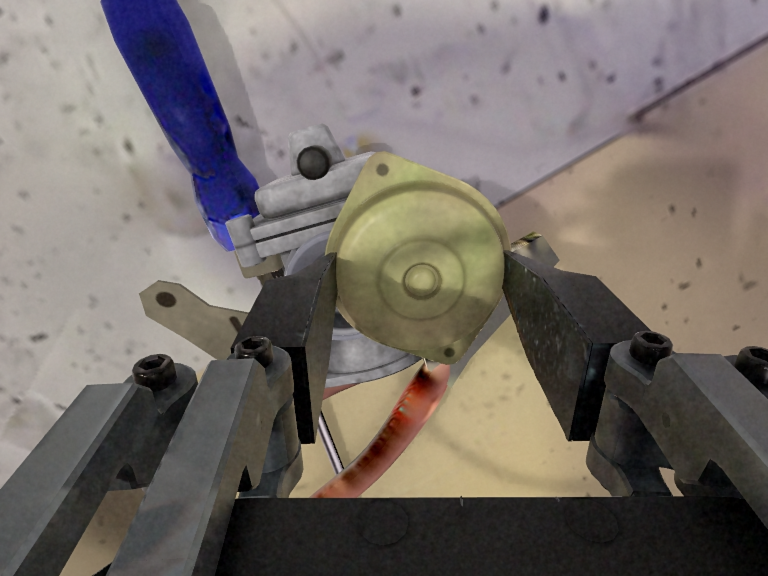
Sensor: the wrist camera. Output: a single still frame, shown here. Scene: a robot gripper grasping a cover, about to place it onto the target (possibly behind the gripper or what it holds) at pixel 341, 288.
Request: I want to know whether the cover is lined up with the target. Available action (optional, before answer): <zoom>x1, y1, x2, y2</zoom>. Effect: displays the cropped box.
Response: <zoom>180, 40, 610, 470</zoom>
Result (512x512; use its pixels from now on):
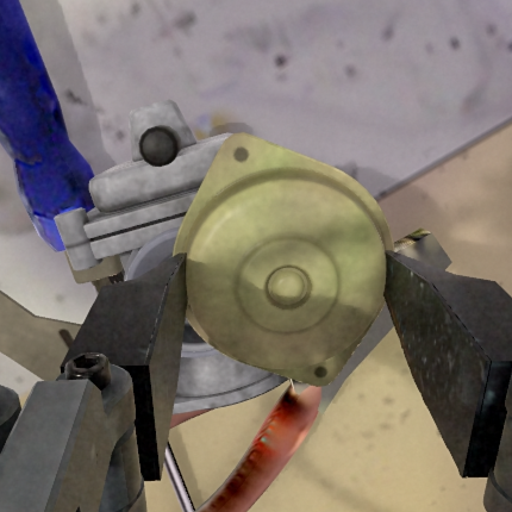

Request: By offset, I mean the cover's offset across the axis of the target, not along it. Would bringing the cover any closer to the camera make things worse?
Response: Yes

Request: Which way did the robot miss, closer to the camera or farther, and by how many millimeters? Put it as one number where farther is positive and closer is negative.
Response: -7.1 mm

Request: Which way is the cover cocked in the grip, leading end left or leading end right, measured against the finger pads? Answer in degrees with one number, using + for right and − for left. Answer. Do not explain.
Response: -0.9

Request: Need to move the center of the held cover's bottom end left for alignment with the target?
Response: yes

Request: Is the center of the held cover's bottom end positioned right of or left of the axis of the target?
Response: right

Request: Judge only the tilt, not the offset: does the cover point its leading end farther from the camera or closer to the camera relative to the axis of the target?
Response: closer

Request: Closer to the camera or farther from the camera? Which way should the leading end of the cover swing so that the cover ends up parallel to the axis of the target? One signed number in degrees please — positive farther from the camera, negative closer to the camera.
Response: 3.2
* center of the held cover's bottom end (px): (283, 270)
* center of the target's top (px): (192, 296)
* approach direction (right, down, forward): [-0.03, -0.31, 0.95]
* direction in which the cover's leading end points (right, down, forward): [-0.02, -0.37, 0.93]
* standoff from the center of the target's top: 5.9 mm
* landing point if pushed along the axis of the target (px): (281, 263)
